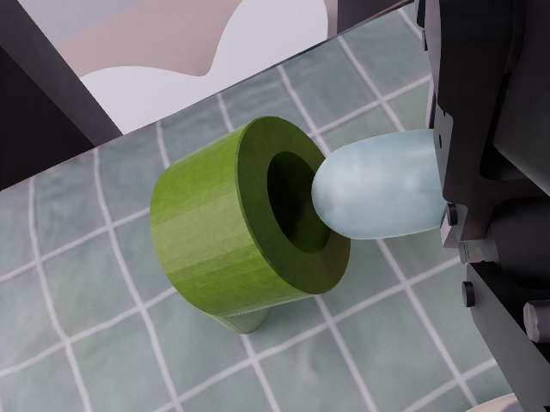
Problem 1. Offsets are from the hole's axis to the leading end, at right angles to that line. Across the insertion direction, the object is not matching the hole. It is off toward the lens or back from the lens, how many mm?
Back from the lens, 2.0 mm.

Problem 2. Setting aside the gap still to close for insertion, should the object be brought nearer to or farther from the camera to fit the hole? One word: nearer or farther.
nearer

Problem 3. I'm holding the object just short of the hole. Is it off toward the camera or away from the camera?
It's off away from the camera.

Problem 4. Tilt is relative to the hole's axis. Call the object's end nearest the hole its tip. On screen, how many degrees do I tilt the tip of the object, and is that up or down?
10°, down

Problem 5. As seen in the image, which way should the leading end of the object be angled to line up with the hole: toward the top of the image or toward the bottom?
bottom

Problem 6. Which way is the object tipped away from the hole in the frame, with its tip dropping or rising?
rising

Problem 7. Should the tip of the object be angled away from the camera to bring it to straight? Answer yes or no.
yes

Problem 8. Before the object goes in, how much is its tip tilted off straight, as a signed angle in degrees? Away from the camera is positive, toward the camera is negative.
-9°

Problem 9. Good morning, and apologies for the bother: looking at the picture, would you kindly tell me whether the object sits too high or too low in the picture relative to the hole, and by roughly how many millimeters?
Too low, by 1.0 mm
